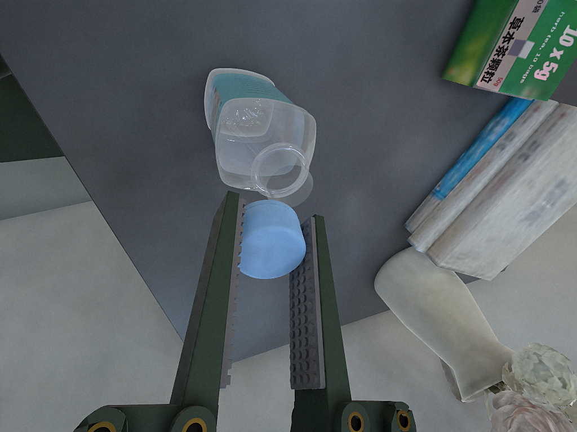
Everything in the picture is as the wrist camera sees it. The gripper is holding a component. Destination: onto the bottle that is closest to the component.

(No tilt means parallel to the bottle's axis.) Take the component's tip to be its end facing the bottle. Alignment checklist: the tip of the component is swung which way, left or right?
right

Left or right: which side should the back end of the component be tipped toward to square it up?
Right

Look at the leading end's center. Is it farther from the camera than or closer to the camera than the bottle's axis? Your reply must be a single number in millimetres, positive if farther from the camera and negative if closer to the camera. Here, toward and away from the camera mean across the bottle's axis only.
+2.2

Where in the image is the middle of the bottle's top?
(280, 172)

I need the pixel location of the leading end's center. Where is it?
(265, 227)

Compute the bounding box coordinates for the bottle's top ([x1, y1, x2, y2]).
[251, 143, 309, 197]

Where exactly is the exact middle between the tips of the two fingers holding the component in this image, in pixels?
(268, 222)

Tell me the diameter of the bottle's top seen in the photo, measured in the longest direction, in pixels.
61

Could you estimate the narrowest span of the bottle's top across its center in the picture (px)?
52

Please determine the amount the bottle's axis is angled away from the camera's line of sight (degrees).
32

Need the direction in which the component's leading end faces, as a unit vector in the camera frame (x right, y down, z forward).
[-0.17, -0.61, 0.77]

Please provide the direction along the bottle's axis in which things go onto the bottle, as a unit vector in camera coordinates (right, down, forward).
[-0.29, -0.57, 0.76]

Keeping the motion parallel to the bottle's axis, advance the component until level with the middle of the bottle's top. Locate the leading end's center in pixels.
(251, 190)
